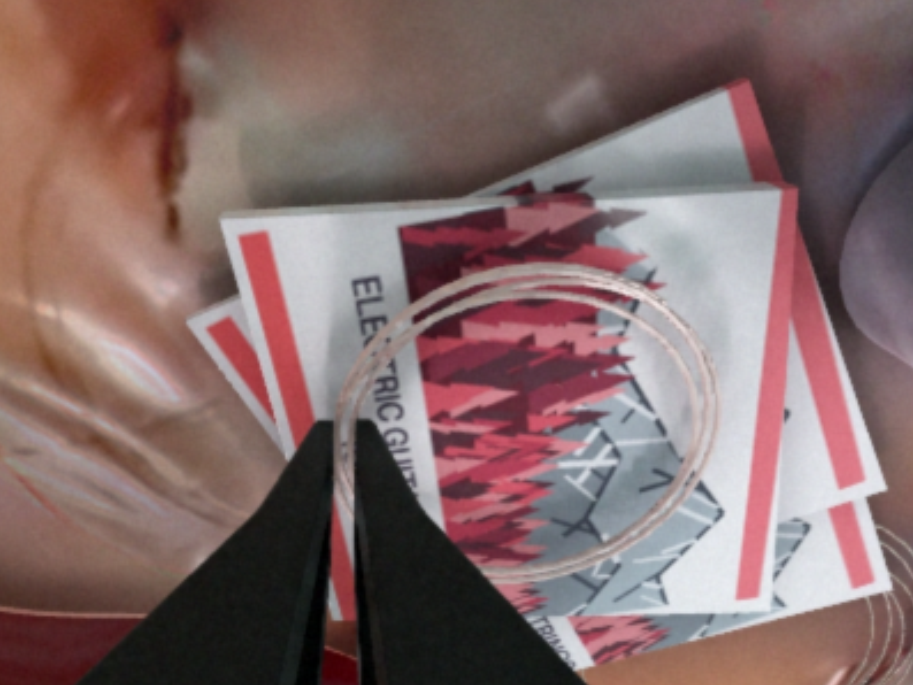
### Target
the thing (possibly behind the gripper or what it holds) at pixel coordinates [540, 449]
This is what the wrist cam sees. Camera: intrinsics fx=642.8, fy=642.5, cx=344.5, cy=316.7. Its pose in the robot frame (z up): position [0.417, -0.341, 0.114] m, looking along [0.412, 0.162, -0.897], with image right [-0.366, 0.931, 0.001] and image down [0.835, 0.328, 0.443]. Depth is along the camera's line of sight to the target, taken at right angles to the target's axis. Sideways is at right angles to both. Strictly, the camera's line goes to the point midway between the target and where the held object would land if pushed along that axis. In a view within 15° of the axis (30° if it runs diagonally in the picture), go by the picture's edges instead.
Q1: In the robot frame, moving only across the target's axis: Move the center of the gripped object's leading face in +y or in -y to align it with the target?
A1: +y

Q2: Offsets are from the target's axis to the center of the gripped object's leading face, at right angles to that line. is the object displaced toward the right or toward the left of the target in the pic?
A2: toward the left

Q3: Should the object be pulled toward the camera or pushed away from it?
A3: pushed

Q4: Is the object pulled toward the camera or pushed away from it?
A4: pulled

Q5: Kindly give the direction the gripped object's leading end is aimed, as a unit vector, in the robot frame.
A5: [0.00, 0.02, -1.00]

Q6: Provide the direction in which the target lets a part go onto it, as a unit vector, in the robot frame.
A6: [0.00, 0.00, -1.00]

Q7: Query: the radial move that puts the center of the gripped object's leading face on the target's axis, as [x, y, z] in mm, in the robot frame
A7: [4.8, 7.7, 0.0]

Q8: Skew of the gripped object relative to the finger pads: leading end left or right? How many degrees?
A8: Unclear from this view: somewhere between 17° left and 16° right. I'd look again from closer, or from another side.

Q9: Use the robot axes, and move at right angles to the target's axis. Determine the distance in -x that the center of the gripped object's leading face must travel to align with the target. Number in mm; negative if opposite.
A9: -4.8

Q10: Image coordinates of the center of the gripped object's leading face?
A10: (523, 436)

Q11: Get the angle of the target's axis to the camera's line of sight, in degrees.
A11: 41°

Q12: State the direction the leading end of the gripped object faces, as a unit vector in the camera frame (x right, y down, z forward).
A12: [0.02, -0.44, 0.90]

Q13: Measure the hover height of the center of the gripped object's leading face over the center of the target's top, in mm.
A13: 5.6 mm

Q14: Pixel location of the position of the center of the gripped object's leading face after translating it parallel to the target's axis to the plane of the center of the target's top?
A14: (516, 418)
